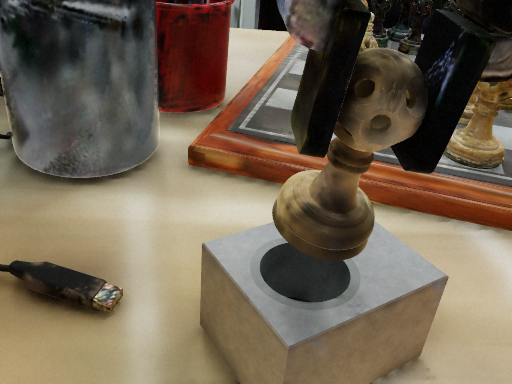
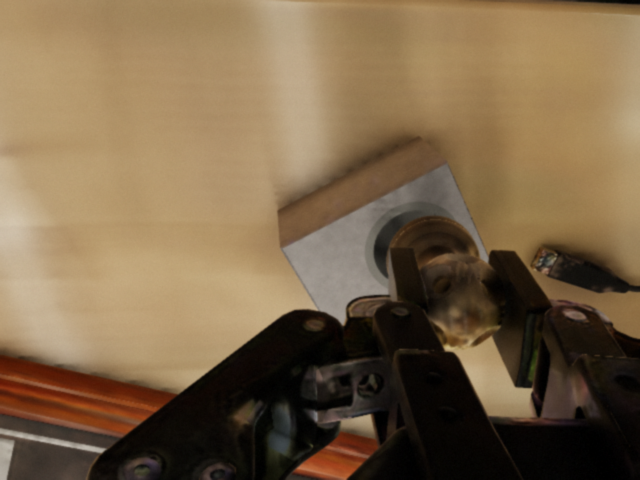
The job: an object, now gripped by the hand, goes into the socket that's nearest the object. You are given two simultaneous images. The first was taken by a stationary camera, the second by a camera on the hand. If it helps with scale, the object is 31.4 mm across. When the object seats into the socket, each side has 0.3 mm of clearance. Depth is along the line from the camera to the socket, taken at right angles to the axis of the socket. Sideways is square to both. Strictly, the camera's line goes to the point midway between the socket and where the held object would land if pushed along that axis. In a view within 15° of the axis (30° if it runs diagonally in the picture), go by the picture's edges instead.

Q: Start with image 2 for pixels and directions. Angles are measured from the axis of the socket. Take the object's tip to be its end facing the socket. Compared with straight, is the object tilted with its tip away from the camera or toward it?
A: It's tilted with its tip away from the camera.
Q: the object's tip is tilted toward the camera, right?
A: no
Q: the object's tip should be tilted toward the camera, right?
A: yes
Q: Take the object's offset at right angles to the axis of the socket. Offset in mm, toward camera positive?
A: 6.2 mm
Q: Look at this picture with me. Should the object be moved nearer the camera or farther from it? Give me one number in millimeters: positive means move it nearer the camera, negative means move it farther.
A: -6.2 mm
